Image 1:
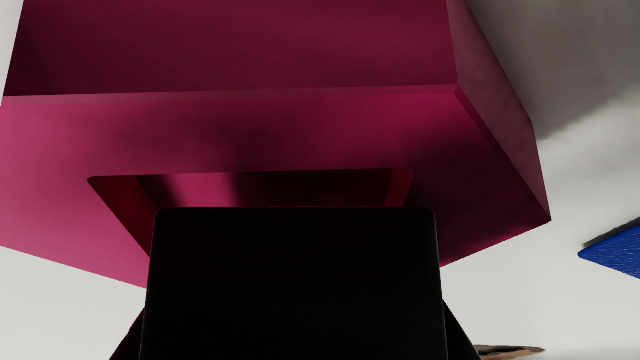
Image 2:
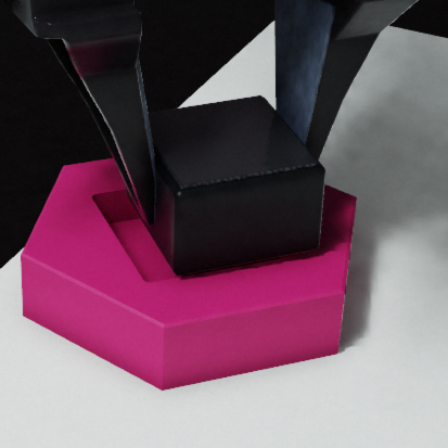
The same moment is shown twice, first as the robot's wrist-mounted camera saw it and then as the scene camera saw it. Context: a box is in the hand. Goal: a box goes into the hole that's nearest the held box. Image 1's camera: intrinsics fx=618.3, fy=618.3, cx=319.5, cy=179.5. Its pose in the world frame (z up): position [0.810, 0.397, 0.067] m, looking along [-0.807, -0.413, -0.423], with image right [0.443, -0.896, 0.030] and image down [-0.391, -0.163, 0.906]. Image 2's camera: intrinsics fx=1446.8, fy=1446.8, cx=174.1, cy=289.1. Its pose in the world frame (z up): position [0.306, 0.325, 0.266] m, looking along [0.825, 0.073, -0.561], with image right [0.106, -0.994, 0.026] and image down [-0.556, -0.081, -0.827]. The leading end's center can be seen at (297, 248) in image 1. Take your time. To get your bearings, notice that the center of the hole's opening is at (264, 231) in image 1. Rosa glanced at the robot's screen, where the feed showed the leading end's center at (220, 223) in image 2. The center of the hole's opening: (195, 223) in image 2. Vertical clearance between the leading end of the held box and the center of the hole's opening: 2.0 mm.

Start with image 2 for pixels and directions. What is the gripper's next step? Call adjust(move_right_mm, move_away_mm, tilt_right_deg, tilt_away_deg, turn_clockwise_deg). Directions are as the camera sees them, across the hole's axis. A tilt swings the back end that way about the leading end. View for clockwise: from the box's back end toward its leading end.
adjust(-8.0, 2.4, 1, 1, -1)
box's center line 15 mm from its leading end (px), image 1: (297, 321)
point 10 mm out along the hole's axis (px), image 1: (263, 280)
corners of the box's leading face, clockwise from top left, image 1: (153, 203), (435, 202), (397, 279), (200, 280)
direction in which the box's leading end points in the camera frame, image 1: [-0.01, -0.91, 0.41]
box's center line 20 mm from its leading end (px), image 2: (222, 169)
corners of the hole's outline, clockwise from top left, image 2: (90, 195), (238, 170), (306, 254), (145, 283)
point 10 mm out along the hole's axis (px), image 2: (196, 196)
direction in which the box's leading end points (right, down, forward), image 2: [-0.01, 0.82, 0.58]
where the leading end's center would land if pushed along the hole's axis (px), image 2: (219, 228)
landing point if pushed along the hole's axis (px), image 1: (297, 239)
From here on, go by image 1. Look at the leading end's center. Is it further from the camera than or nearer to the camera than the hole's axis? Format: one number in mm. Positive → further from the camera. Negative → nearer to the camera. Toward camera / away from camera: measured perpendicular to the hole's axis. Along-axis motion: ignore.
4.9
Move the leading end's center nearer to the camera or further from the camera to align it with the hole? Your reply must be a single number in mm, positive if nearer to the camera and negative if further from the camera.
4.9
